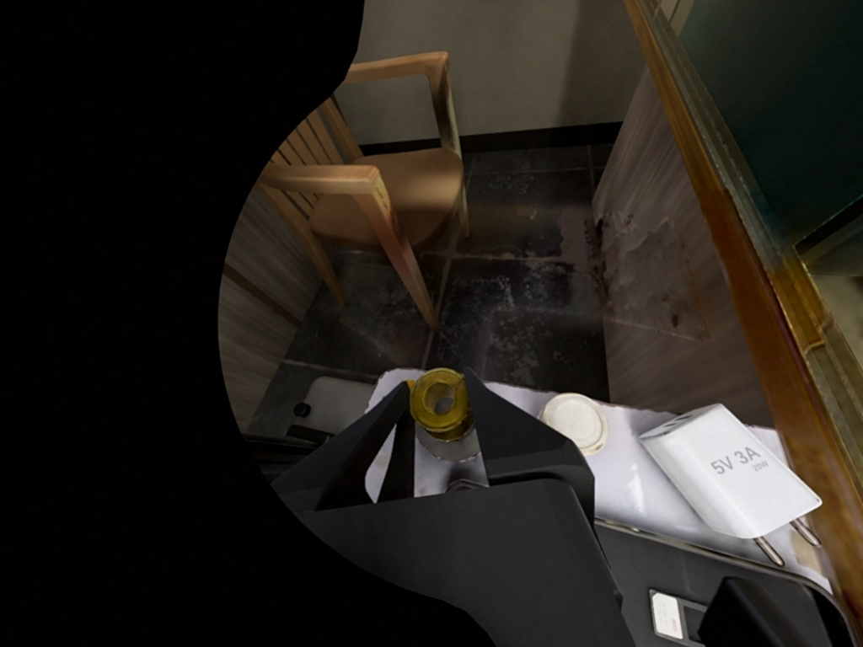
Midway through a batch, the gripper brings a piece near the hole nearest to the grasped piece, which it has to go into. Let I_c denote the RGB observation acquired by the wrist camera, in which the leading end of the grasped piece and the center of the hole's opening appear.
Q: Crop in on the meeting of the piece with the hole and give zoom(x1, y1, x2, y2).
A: zoom(410, 360, 520, 470)
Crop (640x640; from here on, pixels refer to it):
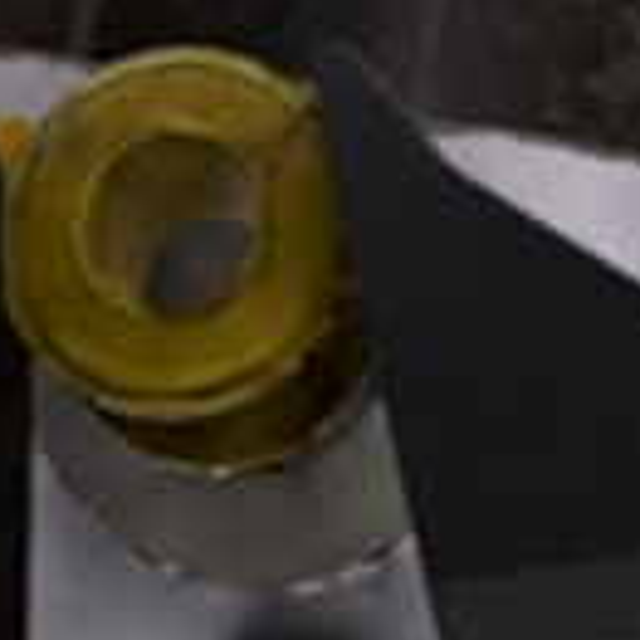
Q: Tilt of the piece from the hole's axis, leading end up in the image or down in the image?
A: Down
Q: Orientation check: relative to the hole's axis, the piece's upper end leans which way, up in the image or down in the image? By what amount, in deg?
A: 6.9° up
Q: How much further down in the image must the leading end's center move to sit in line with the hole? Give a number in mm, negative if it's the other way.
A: -2.8
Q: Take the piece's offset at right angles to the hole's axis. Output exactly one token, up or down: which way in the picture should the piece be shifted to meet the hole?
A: up
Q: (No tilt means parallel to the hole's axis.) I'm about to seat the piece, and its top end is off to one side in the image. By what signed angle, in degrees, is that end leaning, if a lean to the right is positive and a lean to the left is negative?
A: -4.0°
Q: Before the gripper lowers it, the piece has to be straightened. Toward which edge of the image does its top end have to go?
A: Right
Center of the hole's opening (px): (250, 313)
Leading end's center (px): (216, 293)
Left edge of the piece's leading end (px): (56, 302)
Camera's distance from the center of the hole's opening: 17.6 cm
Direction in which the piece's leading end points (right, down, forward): [0.25, 0.58, 0.78]
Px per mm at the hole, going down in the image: 9.4
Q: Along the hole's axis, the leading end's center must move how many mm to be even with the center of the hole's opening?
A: Can't tell exactly from nearly end-on: probably 16 to 35 mm. A look from the side would settle it.
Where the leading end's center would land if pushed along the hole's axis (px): (249, 340)
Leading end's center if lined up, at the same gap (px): (218, 262)
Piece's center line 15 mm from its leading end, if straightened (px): (194, 260)
